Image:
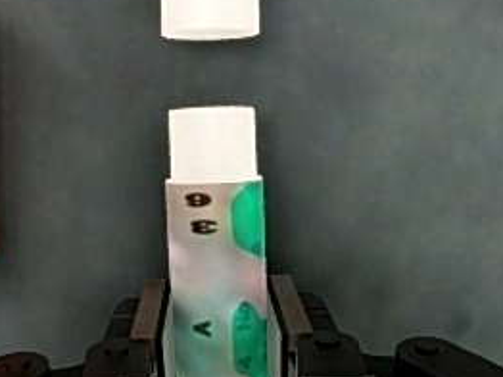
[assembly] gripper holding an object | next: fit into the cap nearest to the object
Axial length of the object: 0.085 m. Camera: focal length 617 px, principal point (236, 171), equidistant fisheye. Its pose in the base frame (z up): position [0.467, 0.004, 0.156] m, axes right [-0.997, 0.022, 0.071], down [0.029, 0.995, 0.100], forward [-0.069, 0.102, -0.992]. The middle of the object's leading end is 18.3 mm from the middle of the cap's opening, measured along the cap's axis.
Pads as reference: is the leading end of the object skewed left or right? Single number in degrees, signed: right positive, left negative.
0
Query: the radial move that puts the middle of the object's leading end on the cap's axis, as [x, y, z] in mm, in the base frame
[-0.2, 0.0, -2.5]
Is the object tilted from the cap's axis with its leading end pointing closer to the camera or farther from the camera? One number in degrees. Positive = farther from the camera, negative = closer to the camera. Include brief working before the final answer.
Leading end at (211, 109)
50 mm back along its center line: (219, 315)
If it were straight, that would be at (217, 312)
The difference has a component of 4.1 px closer to the camera
At about 1.31 px/mm, that's 4.1 / 1.31 = 3.1 mm
Its back end leans asin(3.1 / 50) = 4° that way, so its leading end points farther from the camera
Answer: +4
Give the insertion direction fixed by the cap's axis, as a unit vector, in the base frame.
[0.00, -1.00, 0.00]
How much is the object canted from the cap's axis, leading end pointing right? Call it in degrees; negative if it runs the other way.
-1
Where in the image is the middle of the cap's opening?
(210, 34)
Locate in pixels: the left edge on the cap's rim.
(168, 35)
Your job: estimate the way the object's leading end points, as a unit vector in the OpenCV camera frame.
[-0.04, -1.00, -0.04]
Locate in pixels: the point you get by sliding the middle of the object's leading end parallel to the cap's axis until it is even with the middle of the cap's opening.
(209, 33)
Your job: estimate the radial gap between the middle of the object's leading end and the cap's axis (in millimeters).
2.5
